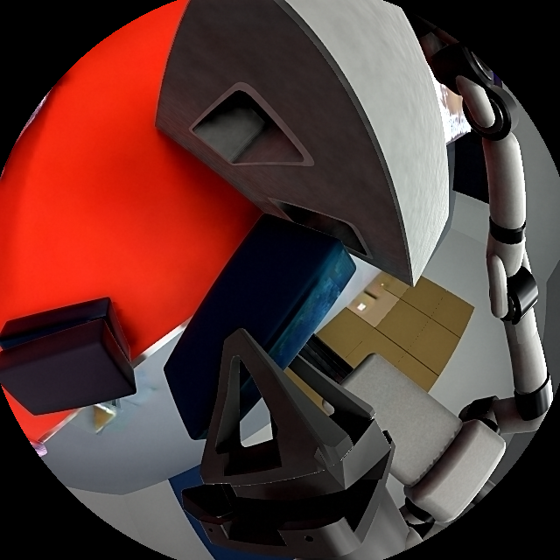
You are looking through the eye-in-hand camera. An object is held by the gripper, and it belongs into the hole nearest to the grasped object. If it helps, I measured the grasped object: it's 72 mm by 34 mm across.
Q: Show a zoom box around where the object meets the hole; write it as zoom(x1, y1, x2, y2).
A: zoom(100, 70, 420, 390)
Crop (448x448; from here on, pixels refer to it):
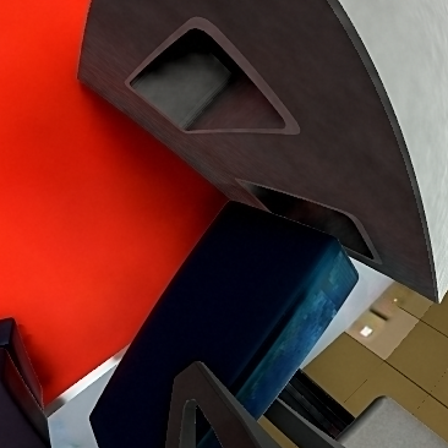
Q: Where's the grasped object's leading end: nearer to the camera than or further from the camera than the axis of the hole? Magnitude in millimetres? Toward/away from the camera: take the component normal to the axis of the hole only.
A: Hard to tell from this view: probably between 2 mm nearer and 8 mm further. A closer look or another angle would help.
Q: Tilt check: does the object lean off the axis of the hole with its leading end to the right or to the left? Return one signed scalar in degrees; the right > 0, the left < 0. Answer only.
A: 0
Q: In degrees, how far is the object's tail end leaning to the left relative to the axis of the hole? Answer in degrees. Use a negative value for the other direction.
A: 0
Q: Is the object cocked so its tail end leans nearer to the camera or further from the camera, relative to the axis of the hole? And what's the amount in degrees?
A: nearer, 3°
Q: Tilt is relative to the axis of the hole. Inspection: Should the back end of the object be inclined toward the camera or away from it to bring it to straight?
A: The back end should be inclined 3° away from the camera.
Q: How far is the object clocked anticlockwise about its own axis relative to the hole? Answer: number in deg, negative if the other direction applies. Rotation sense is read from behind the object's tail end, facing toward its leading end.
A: -1
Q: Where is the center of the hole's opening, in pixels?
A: (302, 215)
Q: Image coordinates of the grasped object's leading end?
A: (291, 231)
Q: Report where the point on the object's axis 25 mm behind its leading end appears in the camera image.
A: (260, 274)
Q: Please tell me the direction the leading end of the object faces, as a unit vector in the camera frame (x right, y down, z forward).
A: [0.57, -0.82, -0.01]
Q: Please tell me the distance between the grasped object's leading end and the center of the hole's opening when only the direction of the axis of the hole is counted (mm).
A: 9 mm
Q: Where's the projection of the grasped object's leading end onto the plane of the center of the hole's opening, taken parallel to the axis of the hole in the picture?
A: (302, 215)
